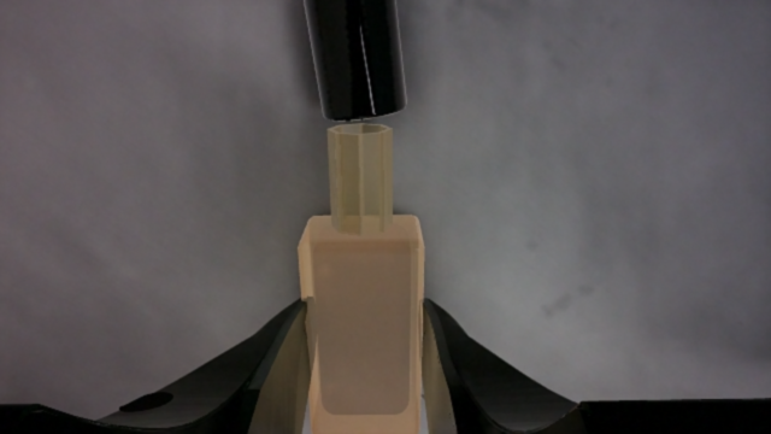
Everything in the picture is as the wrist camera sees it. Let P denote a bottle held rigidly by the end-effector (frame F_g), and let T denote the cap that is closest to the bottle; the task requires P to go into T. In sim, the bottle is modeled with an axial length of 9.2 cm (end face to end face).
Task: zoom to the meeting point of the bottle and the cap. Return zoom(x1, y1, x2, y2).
zoom(210, 40, 490, 320)
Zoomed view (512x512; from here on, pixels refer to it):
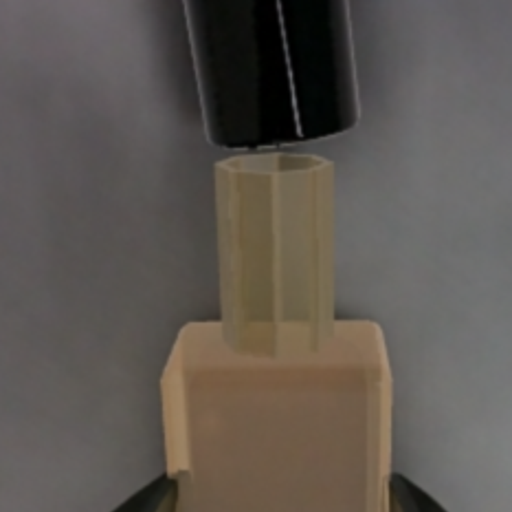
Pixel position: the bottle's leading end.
(274, 163)
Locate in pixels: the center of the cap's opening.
(284, 134)
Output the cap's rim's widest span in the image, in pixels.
129 px
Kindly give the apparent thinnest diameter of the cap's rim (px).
20 px
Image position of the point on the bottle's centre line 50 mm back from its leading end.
(281, 476)
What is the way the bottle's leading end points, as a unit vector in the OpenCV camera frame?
[-0.01, -0.94, -0.35]
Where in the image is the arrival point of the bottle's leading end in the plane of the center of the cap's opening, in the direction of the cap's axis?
(270, 136)
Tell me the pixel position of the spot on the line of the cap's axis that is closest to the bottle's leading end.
(288, 160)
